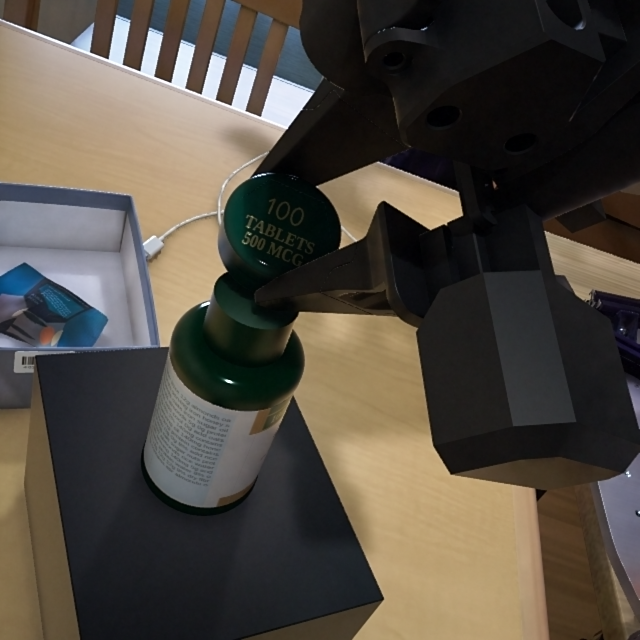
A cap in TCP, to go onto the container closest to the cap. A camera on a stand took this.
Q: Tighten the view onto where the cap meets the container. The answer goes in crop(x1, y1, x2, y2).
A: crop(200, 180, 400, 380)
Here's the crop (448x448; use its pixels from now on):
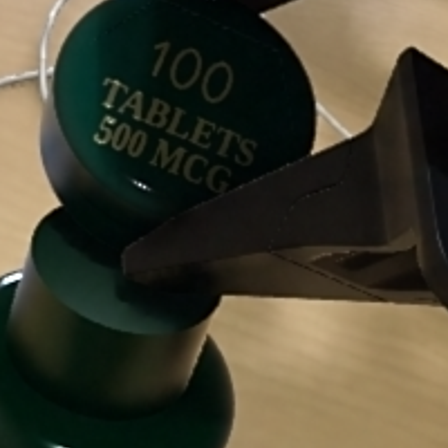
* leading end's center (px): (164, 151)
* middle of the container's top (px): (128, 263)
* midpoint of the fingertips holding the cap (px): (138, 157)
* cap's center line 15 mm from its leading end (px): (186, 103)
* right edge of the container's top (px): (223, 296)
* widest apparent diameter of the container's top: 200 px
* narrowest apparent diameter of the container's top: 127 px
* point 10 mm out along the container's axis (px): (145, 215)
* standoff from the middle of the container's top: 13.9 mm
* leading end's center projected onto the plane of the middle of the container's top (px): (141, 217)
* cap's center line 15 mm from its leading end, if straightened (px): (191, 74)
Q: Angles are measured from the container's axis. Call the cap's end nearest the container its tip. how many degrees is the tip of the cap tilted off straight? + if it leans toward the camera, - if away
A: -23.3°
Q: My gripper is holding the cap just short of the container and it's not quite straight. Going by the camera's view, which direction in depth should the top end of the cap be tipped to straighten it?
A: Away from the camera
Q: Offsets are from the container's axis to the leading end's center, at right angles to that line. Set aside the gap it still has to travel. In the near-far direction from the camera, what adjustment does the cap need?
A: Move it nearer the camera.
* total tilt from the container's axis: 23.5°
